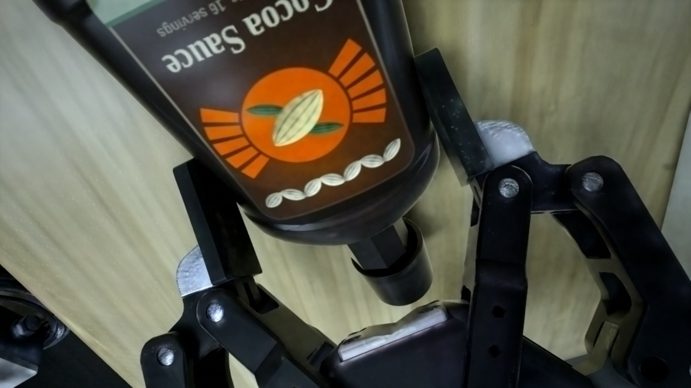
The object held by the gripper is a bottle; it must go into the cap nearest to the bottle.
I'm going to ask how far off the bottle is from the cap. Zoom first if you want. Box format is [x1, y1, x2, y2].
[210, 70, 490, 350]
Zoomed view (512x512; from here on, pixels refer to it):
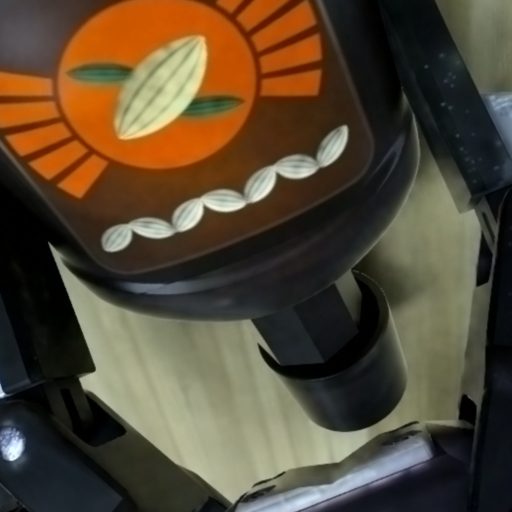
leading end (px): (308, 317)
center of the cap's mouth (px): (320, 320)
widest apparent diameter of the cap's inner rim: 120 px
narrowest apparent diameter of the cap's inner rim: 91 px
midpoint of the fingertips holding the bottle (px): (162, 48)
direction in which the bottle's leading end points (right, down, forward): [0.37, 0.63, 0.68]
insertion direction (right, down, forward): [0.36, 0.67, 0.65]
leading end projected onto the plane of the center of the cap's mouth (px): (313, 326)

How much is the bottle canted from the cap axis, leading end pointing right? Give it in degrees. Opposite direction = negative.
+1

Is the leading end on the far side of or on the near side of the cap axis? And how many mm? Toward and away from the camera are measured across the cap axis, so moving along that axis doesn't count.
0 mm

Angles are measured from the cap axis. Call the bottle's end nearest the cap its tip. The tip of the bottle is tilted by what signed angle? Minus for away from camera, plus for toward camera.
-2°
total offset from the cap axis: 2 mm
